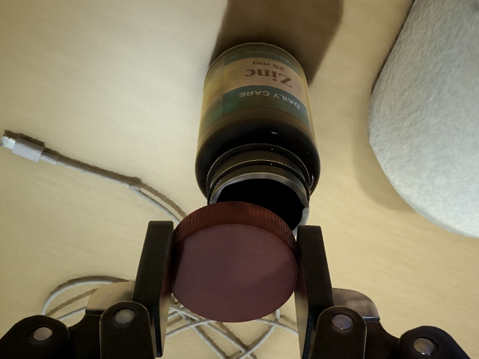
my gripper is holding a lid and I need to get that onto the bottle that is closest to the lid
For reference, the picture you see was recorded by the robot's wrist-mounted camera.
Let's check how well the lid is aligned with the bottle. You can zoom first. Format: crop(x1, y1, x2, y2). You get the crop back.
crop(130, 89, 400, 359)
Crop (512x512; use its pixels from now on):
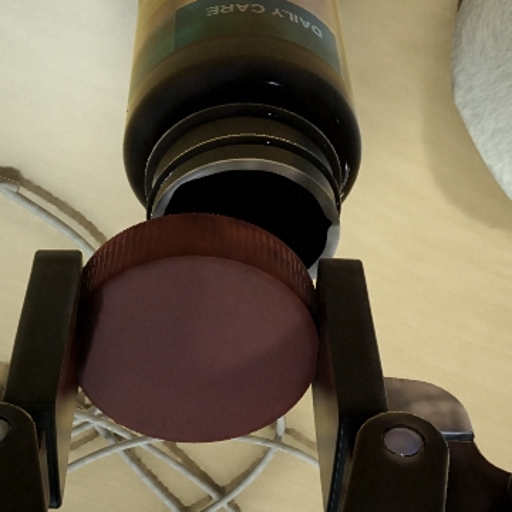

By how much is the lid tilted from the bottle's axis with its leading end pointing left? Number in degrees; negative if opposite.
0.6

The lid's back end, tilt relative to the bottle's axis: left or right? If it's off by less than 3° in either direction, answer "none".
none
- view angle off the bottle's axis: 42.2°
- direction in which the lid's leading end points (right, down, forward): [0.00, -0.54, 0.84]
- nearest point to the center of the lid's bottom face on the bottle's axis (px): (246, 313)
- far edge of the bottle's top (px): (243, 304)
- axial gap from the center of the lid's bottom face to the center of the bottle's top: 19.3 mm

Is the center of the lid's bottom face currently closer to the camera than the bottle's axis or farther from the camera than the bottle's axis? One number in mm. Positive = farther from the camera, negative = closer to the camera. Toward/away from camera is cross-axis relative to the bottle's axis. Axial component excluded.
-0.3

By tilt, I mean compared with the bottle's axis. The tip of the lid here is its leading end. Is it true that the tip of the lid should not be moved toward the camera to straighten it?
No

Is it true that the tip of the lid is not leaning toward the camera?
Yes
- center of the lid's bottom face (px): (194, 311)
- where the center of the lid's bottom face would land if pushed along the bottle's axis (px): (196, 235)
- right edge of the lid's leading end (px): (317, 310)

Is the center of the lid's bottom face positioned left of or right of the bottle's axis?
left

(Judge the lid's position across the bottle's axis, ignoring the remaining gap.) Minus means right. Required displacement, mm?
-8.7 mm
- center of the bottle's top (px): (244, 236)
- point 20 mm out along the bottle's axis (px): (246, 316)
